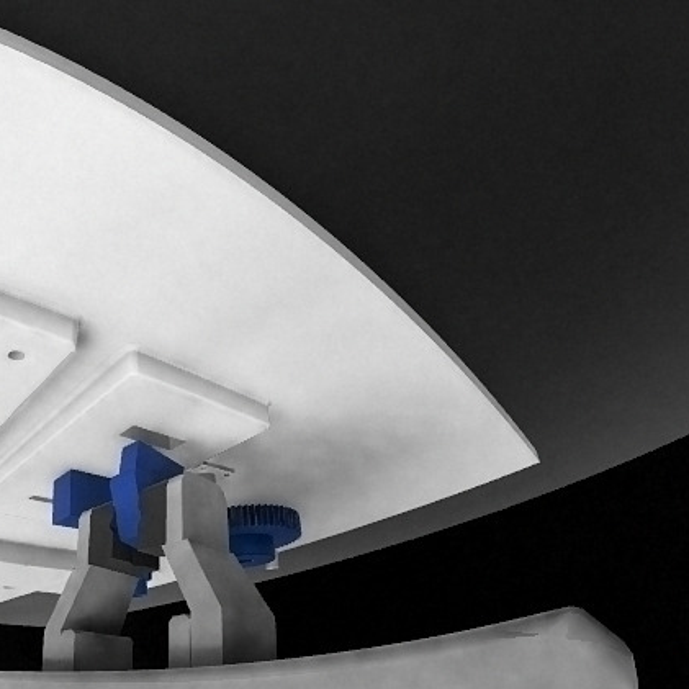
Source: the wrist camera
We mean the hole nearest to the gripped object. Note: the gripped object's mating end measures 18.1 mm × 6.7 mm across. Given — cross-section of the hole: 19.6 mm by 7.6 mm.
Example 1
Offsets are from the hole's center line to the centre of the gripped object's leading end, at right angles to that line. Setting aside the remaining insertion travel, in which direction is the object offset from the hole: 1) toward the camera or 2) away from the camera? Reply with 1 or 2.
1
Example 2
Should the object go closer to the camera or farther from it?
Farther
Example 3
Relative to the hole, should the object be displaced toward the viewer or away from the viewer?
Away from the viewer
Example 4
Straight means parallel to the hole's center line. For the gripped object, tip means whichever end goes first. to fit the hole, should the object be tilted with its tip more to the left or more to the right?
left
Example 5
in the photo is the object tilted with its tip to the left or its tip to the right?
right
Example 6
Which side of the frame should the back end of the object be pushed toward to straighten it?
Right
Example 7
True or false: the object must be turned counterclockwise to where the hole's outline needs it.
True
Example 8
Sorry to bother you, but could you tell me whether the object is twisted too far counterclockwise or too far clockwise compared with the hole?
Clockwise
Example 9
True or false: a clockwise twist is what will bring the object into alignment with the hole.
False
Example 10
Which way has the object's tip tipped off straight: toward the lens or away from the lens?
Away from the lens, by 8°.
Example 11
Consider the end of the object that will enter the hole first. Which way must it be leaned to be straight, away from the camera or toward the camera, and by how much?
Toward the camera, 8°
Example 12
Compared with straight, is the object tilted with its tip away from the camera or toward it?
It's tilted with its tip away from the camera.
